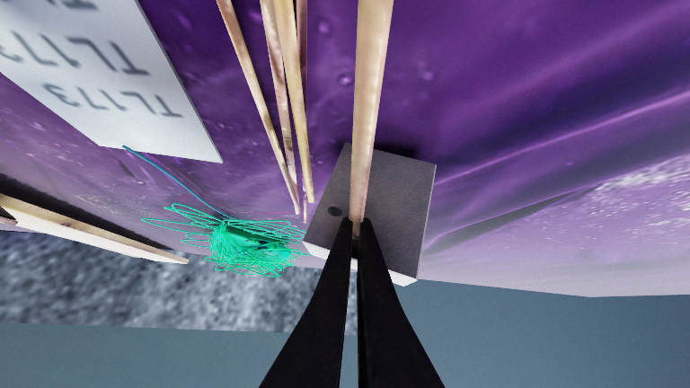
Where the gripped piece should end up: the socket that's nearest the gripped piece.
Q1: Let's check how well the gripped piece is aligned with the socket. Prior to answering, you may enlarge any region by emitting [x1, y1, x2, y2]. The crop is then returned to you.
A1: [320, 190, 420, 290]
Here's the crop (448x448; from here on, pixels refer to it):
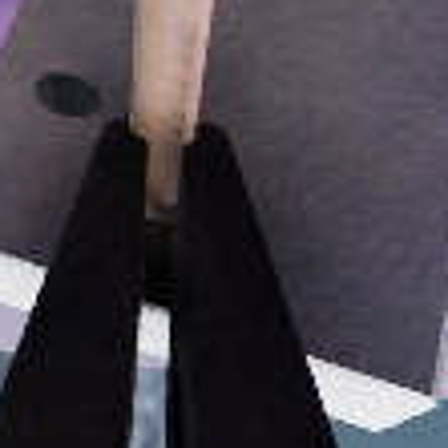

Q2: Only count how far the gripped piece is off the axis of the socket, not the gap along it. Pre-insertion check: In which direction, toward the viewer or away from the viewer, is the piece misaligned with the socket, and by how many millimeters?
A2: Toward the viewer, 11.4 mm

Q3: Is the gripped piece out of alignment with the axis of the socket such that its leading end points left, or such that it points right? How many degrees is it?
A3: Left, 1 deg

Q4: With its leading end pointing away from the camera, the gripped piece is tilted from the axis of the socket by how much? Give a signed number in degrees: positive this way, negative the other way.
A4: -4

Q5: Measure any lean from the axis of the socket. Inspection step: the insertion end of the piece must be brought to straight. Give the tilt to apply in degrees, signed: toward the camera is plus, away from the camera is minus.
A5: -4°
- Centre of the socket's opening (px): (67, 95)
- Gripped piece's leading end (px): (155, 204)
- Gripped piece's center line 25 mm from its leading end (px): (167, 70)
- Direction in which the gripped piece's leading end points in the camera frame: [0.01, 0.52, 0.85]
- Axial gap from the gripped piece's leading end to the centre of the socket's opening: 1.0 mm
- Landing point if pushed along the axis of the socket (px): (155, 208)
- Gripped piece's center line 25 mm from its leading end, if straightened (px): (164, 91)
